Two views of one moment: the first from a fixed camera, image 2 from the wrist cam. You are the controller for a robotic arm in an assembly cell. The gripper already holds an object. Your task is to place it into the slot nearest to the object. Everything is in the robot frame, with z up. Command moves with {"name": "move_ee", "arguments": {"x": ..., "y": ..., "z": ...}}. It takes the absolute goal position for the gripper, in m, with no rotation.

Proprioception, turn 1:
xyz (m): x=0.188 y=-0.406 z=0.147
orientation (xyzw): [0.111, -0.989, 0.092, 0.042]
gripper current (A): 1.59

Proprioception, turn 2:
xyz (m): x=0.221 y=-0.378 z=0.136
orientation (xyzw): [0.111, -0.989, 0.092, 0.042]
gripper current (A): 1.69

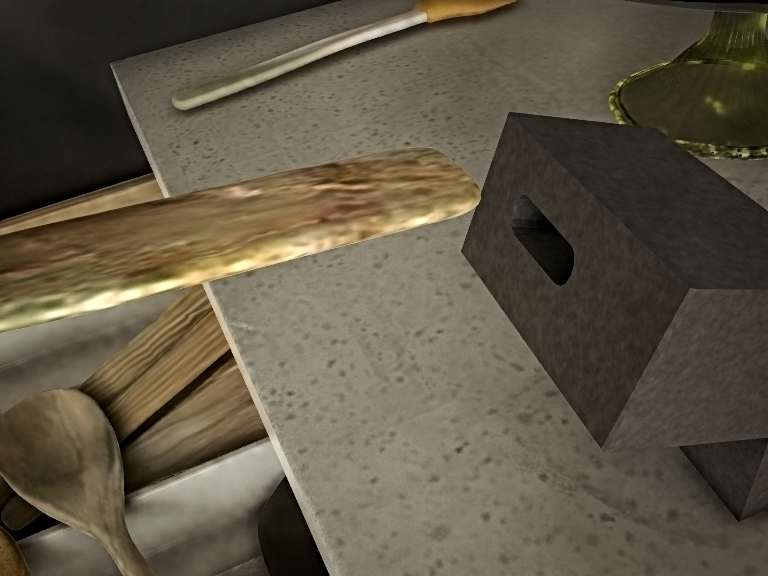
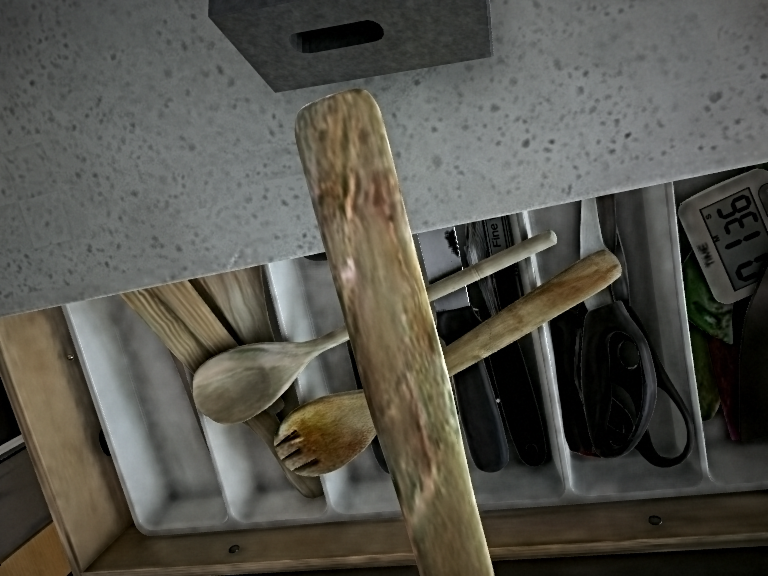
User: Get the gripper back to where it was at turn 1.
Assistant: {"name": "move_ee", "arguments": {"x": 0.188, "y": -0.406, "z": 0.147}}
